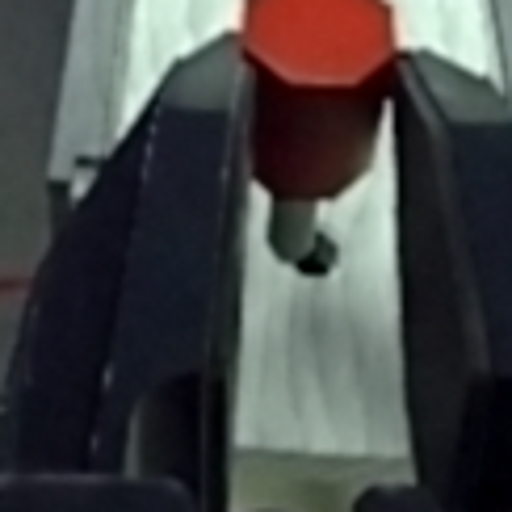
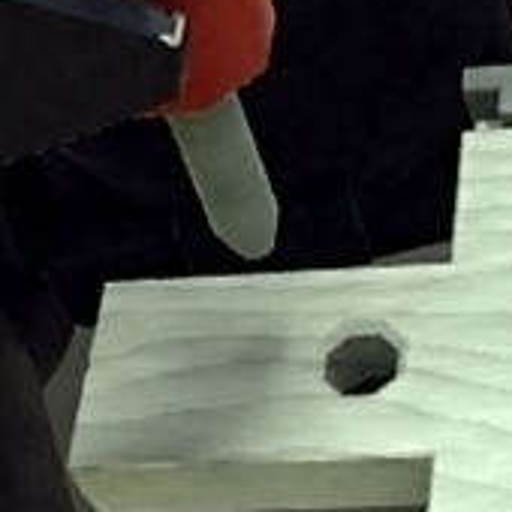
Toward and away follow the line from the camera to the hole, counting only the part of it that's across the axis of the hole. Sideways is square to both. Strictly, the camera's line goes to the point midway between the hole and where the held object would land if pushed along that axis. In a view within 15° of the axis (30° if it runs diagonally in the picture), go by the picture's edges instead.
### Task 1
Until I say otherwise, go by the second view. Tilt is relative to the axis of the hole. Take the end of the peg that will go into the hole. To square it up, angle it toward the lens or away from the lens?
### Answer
Away from the lens
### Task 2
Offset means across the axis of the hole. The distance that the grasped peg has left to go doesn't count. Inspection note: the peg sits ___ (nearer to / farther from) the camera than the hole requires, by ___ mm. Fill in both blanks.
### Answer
Farther from, 7.9 mm
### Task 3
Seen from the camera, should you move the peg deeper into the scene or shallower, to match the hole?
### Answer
Shallower
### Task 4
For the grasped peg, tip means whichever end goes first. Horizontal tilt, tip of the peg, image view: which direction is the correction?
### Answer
Right
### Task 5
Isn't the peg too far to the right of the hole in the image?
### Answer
No
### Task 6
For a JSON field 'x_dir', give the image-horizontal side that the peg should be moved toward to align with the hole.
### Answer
right
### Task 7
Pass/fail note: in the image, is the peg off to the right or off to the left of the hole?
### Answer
Off to the left
